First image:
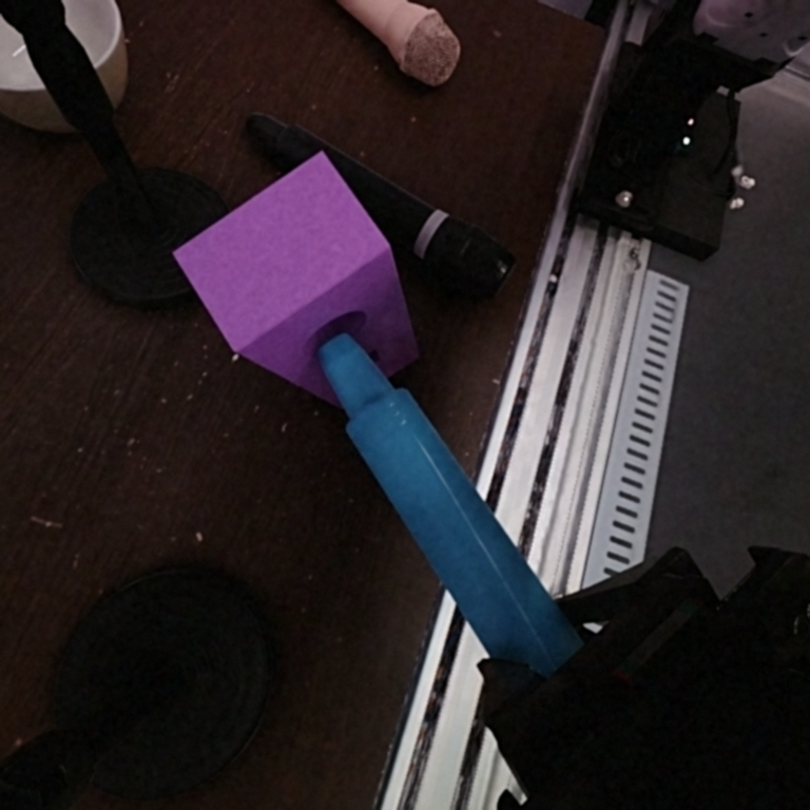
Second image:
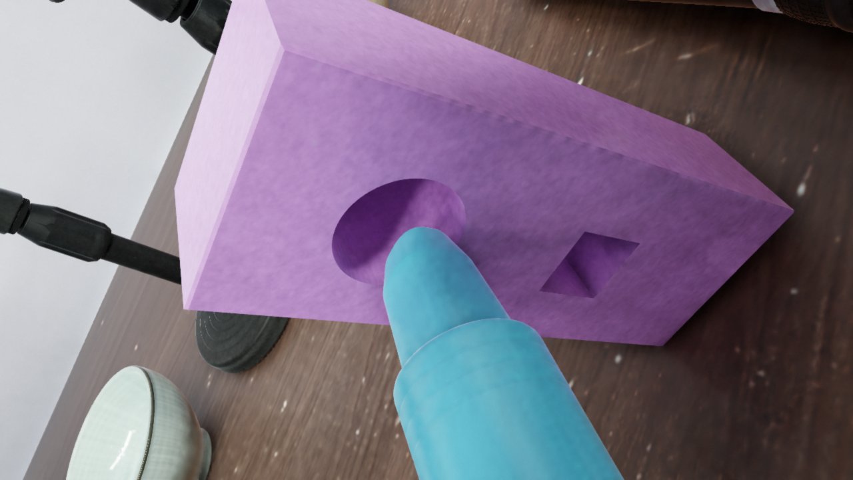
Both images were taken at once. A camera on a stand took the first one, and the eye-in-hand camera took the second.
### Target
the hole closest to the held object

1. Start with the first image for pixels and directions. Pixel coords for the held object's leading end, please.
[332, 344]
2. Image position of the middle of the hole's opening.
[335, 334]
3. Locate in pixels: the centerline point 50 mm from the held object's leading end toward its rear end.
[394, 436]
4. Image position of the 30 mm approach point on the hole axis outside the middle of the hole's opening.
[372, 390]
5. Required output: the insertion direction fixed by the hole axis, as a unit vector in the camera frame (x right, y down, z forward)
[-0.55, -0.82, 0.16]
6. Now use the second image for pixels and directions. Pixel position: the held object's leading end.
[415, 251]
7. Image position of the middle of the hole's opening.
[400, 235]
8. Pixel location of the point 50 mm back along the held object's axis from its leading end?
[495, 432]
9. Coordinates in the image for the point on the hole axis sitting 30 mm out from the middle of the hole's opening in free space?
[444, 332]
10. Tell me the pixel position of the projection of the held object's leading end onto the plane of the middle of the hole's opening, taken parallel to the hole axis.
[413, 248]
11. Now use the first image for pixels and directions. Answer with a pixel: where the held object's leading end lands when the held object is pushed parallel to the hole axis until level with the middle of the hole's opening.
[331, 342]
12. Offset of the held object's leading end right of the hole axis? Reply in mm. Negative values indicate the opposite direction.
-3.1
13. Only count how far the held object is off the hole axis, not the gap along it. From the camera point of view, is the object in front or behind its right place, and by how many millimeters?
Behind, 5.6 mm
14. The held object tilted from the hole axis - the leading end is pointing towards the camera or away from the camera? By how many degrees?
Away, 1°
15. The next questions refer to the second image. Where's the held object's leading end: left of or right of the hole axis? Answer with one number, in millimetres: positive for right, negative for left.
+1.5
